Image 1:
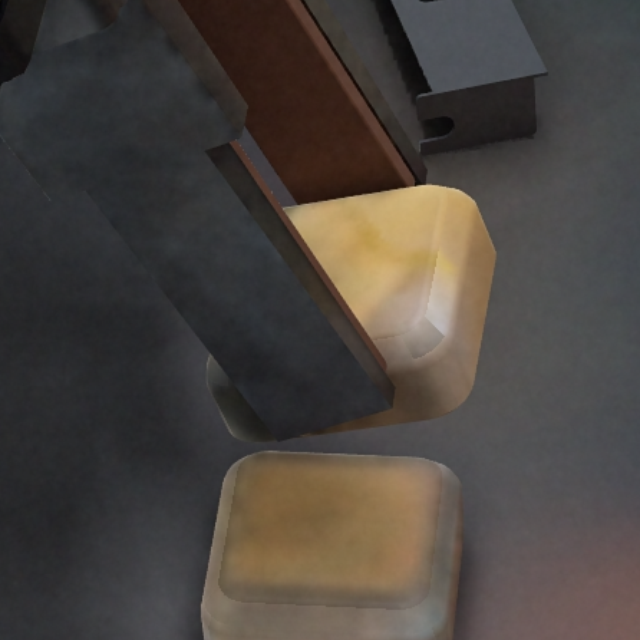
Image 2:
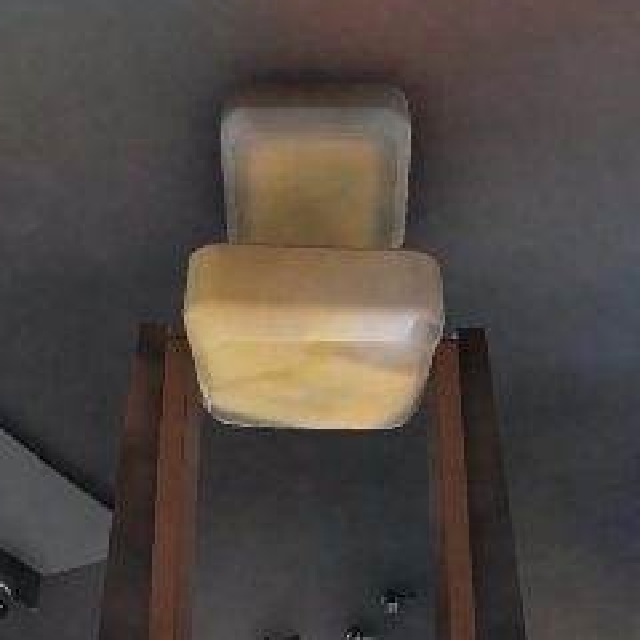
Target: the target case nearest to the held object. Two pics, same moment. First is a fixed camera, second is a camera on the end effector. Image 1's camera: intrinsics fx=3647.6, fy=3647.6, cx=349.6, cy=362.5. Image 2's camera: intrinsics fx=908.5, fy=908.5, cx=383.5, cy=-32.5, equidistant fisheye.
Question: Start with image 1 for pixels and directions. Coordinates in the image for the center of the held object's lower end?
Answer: (365, 343)
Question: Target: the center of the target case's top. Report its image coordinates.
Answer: (331, 527)
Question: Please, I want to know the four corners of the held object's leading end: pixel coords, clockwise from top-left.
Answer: (265, 274), (502, 238), (472, 417), (224, 452)
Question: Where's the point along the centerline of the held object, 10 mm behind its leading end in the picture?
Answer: (340, 288)
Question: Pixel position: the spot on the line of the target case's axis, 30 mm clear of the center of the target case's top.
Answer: (318, 369)
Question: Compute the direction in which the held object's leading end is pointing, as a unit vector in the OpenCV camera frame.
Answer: [0.32, 0.70, 0.63]
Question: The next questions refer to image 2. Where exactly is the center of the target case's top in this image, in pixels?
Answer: (315, 198)
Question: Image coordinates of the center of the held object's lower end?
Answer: (312, 307)
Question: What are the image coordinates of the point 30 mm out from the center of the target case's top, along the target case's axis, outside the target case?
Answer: (313, 315)
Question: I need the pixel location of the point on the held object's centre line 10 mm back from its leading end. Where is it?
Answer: (311, 368)
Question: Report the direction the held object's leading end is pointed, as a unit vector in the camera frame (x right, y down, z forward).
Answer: [-0.04, -0.62, 0.78]
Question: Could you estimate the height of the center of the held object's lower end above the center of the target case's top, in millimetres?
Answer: 35.0 mm
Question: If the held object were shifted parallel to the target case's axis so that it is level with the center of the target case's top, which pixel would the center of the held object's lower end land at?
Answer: (314, 169)
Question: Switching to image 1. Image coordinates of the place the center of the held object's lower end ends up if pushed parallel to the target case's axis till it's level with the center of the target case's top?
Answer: (377, 528)
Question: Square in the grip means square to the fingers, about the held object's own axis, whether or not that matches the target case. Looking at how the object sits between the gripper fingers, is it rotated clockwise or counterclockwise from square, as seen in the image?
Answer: Clockwise
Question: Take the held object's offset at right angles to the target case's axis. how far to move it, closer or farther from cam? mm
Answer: farther, 0.9 mm
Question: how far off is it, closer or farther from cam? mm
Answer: closer, 0.9 mm
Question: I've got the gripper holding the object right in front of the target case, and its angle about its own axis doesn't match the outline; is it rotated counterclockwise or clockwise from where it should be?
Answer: It's rotated 2.0° clockwise from where it should be.
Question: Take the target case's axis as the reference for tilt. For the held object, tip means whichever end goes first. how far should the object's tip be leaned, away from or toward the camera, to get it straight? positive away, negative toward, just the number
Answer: +2.8°
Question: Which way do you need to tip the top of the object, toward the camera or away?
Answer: toward
